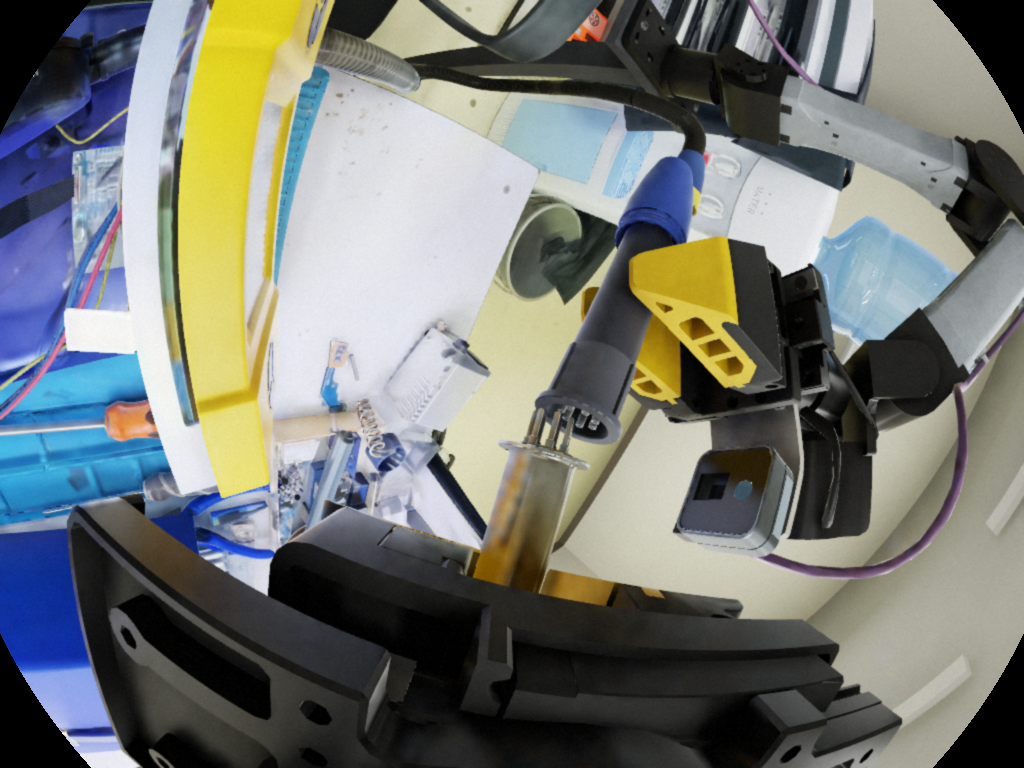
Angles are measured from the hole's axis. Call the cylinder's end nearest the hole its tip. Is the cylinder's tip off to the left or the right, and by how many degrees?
The left, 9.8°
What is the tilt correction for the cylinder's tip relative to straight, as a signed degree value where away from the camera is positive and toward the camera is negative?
+9.4°
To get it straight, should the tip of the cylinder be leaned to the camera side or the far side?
Lean it 9.4° to the far side.
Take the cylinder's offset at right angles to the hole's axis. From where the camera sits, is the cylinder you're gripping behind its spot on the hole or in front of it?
In front
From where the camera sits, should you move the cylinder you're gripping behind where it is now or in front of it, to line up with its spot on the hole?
Behind
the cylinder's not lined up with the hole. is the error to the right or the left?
to the left
